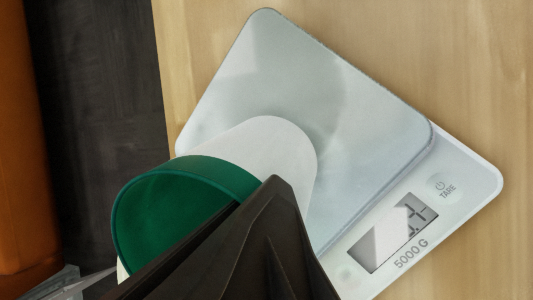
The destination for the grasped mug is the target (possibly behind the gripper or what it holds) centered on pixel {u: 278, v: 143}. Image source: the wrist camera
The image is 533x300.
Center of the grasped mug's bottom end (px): [270, 160]
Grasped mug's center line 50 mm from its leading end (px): [243, 195]
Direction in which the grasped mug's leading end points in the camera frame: [0.31, -0.34, 0.89]
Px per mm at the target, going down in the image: 1.3
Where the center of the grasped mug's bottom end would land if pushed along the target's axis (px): [277, 157]
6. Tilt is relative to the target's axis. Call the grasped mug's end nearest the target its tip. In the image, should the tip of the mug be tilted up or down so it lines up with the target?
down
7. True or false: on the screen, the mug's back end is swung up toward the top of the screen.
False
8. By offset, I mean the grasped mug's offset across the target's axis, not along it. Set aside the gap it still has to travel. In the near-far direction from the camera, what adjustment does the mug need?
Move it nearer the camera.
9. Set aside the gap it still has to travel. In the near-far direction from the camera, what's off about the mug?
It's too far from the camera.
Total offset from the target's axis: 10.5 mm
